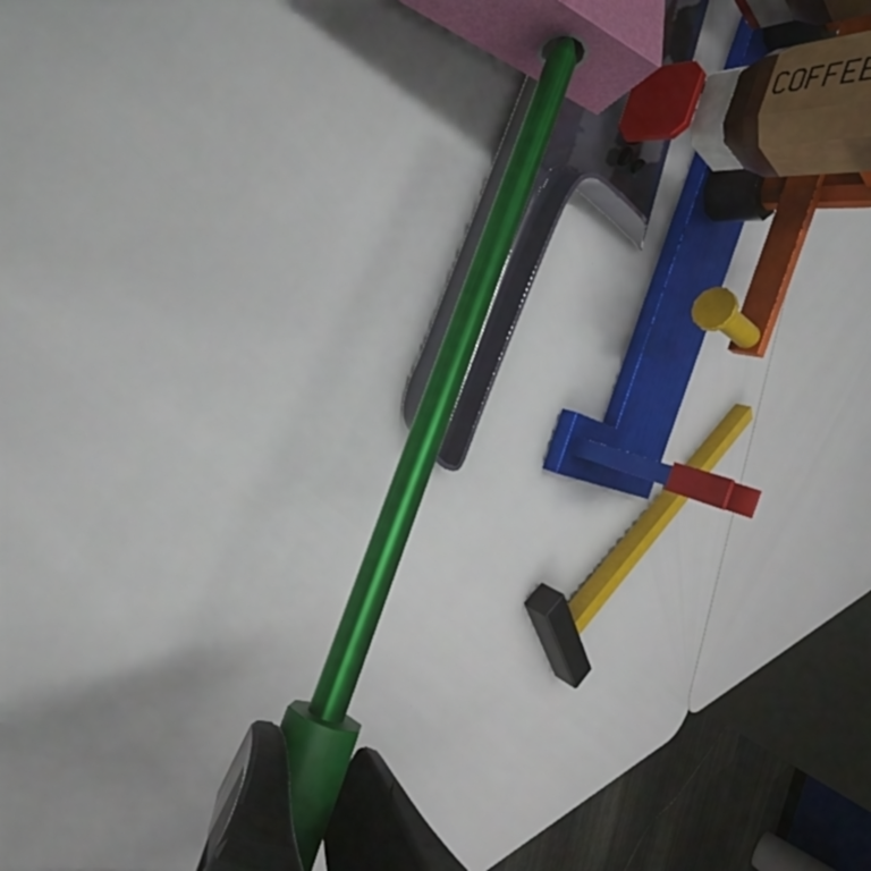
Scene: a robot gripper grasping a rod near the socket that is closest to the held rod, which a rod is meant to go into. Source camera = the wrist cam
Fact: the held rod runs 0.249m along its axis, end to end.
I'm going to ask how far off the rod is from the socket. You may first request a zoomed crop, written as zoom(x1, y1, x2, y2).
zoom(490, 0, 660, 170)
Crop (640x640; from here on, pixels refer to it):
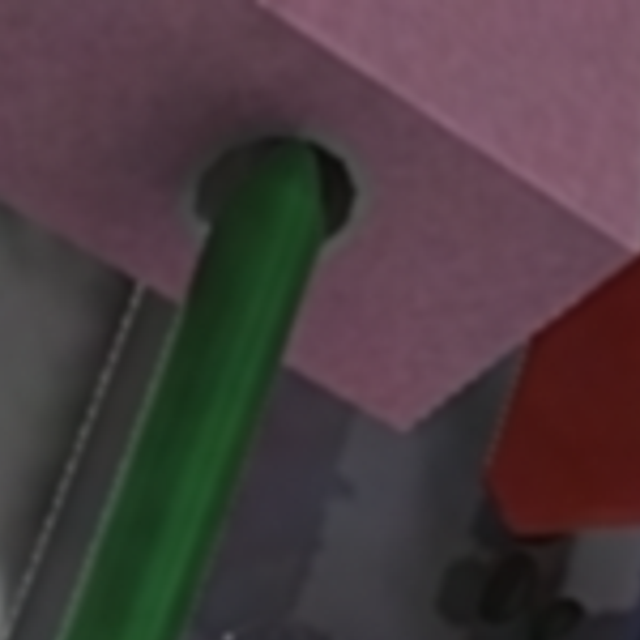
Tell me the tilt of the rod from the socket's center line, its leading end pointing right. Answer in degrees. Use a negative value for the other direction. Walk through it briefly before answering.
Leading end at (296, 153)
30 mm back along its center line: (188, 453)
If it were straight, that would be at (268, 480)
The difference has a component of 82.3 px left
At about 12.74 px/mm, that's 82.3 / 12.74 = 6.5 mm
Its tail end leans asin(6.5 / 30) = 13° that way, so its leading end points right
Answer: 13
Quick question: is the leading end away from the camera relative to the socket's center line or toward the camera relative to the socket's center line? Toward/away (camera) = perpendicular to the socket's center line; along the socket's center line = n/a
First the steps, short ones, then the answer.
Leading end at (296, 153), socket at (274, 200)
Gap along the axis ≈ 3.1 mm
Pushed straight in, it lands at (299, 120)
Its miss has a component of 79.9 px toward the camera
Scale that way ≈ 9.54 px/mm
Offset = 79.9 / 9.54 = 8.4 mm
Answer: Toward
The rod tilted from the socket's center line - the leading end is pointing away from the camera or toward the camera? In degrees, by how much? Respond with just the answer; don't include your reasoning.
Away, 4 degrees
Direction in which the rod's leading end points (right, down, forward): [0.33, -0.92, 0.21]
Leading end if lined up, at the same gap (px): (271, 232)
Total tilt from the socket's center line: 13 degrees
